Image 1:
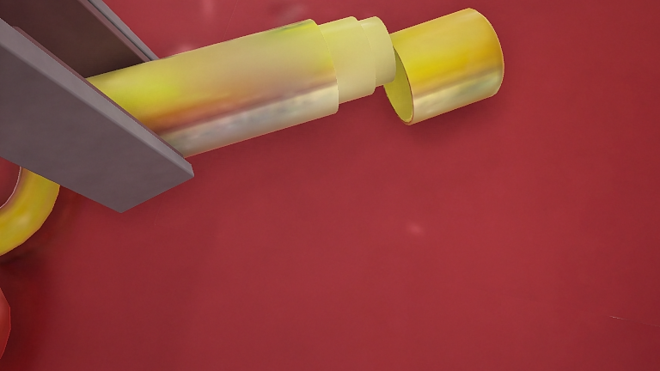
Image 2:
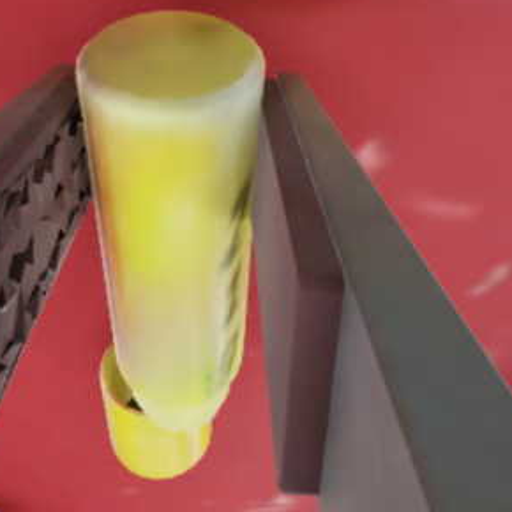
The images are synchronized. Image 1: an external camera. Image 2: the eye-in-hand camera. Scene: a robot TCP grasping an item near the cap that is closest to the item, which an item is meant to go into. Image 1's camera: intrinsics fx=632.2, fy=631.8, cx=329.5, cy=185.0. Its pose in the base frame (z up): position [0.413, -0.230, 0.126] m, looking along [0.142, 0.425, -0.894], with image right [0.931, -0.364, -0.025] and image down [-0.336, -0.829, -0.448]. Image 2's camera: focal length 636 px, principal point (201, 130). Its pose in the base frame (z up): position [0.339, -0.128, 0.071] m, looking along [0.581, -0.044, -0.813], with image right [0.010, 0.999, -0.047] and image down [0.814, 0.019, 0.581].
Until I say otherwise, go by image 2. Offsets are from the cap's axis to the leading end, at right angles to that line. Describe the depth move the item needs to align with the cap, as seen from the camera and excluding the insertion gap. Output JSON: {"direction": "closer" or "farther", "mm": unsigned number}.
{"direction": "farther", "mm": 7}
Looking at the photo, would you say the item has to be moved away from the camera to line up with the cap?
Yes
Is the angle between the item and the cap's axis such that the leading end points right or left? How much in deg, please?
0°
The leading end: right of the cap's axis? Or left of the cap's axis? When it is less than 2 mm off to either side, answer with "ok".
Right
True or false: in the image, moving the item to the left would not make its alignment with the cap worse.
True
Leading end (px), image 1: (382, 50)
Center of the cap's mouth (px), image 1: (394, 81)
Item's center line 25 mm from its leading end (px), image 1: (289, 76)
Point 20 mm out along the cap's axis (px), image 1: (323, 105)
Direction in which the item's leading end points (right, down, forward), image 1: [0.94, -0.30, 0.18]
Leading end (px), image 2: (181, 391)
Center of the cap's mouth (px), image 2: (155, 366)
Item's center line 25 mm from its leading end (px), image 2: (178, 320)
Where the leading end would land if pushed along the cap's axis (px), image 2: (181, 395)
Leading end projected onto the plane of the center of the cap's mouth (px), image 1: (387, 48)
